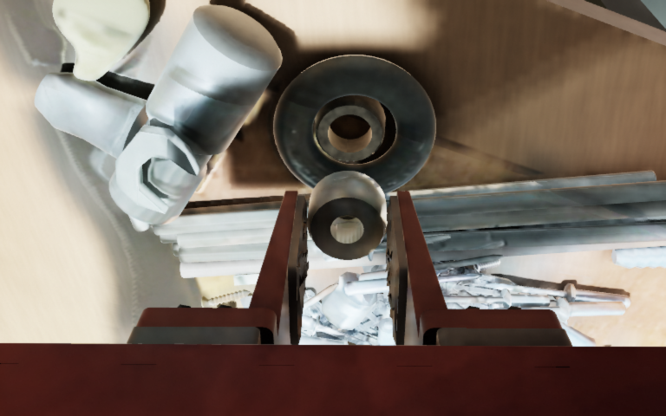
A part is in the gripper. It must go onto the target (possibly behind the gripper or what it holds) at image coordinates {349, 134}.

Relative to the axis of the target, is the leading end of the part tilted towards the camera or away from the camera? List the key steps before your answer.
If it were straight, the part would be seen about 36° from end-on
It's seen about 29° from end-on
Its tail end leans 36 - 29 = 7° towards the camera, so its leading end points away from the camera
=> Away
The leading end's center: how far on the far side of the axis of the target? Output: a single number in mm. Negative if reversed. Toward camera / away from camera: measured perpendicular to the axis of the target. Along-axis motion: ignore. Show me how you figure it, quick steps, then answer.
Leading end at (347, 205), target at (349, 134)
Gap along the axis ≈ 25.6 mm
Pushed straight on, it lands at (348, 158)
Its miss has a component of 24.0 px away from the camera
Scale that way ≈ 2.68 px/mm
Offset = 24.0 / 2.68 = 9.0 mm
=> 9.0
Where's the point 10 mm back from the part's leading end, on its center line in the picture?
(347, 222)
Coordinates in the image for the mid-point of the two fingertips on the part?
(347, 229)
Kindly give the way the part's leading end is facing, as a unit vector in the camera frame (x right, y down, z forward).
[0.03, -0.49, 0.87]
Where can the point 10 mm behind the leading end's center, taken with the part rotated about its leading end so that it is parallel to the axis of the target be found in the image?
(347, 226)
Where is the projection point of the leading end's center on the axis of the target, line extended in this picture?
(348, 179)
